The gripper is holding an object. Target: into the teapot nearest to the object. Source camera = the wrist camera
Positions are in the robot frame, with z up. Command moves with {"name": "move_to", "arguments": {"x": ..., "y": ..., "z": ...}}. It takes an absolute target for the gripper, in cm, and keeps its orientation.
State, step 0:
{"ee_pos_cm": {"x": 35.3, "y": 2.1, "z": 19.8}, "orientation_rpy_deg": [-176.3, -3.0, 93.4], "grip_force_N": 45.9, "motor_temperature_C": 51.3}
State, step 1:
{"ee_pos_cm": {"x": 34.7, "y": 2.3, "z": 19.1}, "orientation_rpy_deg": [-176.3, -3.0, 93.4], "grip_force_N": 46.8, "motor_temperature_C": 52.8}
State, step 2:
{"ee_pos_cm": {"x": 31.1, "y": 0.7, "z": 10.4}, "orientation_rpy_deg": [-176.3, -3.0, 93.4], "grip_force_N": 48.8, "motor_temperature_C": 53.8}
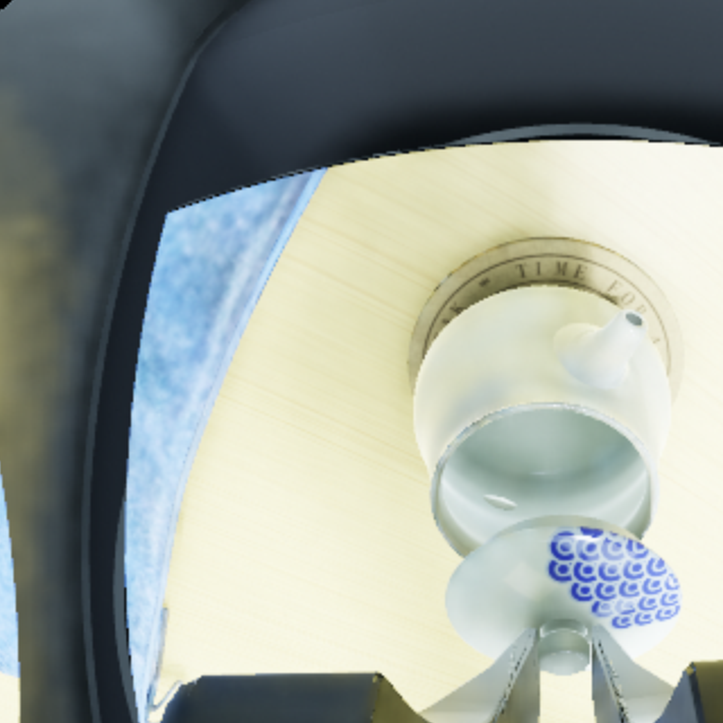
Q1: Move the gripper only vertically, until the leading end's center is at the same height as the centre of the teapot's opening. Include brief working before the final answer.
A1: Now at {"x": 31.1, "y": 0.7, "z": 10.4}
Move by {"x": 0.0, "y": 0.0, "z": -1.1}
x: 31.1 + 0.0 = 31.1
y: 0.7 + 0.0 = 0.7
z: 10.4 - 1.1 = 9.3
Answer: {"name": "move_to", "arguments": {"x": 31.1, "y": 0.7, "z": 9.3}}
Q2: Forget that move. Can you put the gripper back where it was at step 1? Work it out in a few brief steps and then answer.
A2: Now at {"x": 31.1, "y": 0.7, "z": 10.4}
Move by {"x": 3.6, "y": 1.6, "z": 8.7}
x: 31.1 + 3.6 = 34.7
y: 0.7 + 1.6 = 2.3
z: 10.4 + 8.7 = 19.1
Answer: {"name": "move_to", "arguments": {"x": 34.7, "y": 2.3, "z": 19.1}}
